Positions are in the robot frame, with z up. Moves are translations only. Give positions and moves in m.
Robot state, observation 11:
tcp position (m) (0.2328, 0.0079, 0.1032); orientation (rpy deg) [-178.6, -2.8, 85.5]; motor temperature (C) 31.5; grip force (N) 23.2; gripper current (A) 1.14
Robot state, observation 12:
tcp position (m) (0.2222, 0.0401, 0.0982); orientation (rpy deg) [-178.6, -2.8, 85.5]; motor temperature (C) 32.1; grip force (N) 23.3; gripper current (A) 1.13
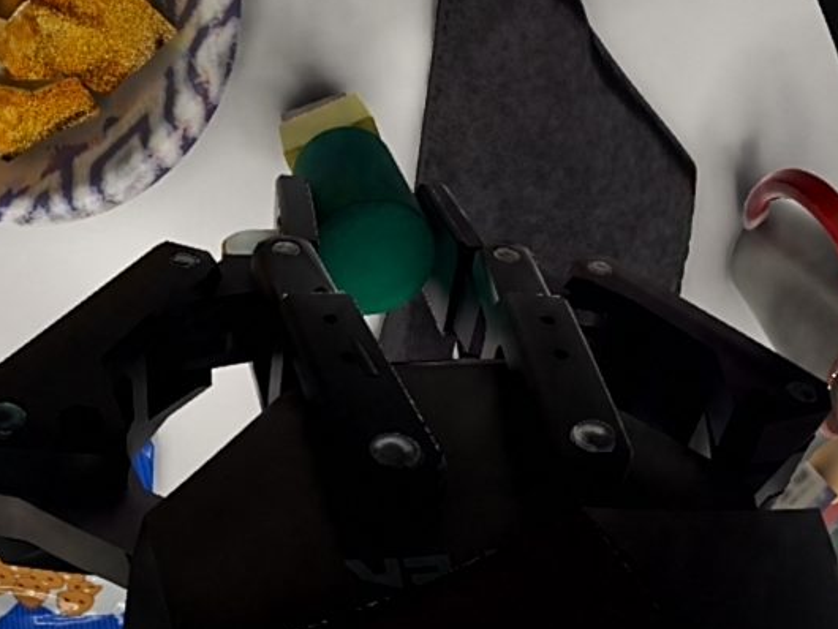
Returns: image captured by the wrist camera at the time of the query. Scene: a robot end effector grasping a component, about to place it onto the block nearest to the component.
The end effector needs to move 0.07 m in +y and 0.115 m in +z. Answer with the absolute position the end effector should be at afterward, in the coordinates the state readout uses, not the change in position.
(0.2222, 0.1101, 0.2132)
